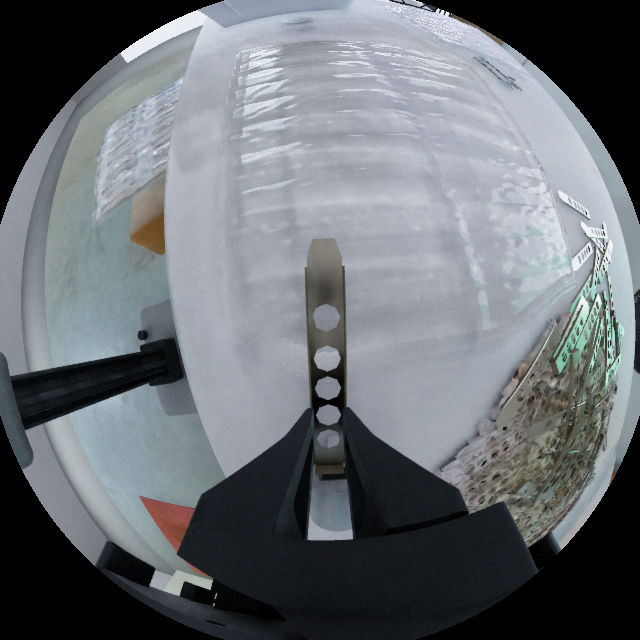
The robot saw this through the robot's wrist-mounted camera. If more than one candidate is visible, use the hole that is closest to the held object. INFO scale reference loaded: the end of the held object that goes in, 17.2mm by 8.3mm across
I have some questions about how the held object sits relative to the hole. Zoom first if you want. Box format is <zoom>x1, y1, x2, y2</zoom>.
<zoom>260, 350, 420, 510</zoom>
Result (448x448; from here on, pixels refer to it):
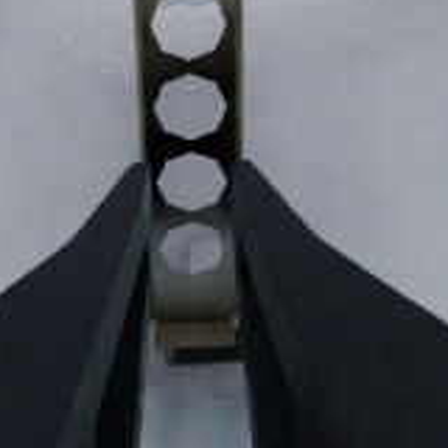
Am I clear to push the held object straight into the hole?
No. Tilt the held object's rear end 7° farther from the camera, pivoting on its leading end. Roll it 2° counterclockwise, as seen from its rear end. Shift the held object 4.9 mm right and 3.1 mm farther from the camera. Then guide it straight in.
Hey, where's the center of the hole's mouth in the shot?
(219, 344)
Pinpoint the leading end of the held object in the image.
(194, 333)
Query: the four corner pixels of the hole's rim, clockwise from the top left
(169, 331), (264, 325), (272, 357), (170, 364)
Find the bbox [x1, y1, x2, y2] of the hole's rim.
[169, 325, 272, 364]
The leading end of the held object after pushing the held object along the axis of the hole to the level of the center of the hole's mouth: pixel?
(195, 354)
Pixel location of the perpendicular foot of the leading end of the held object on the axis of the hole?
(219, 324)
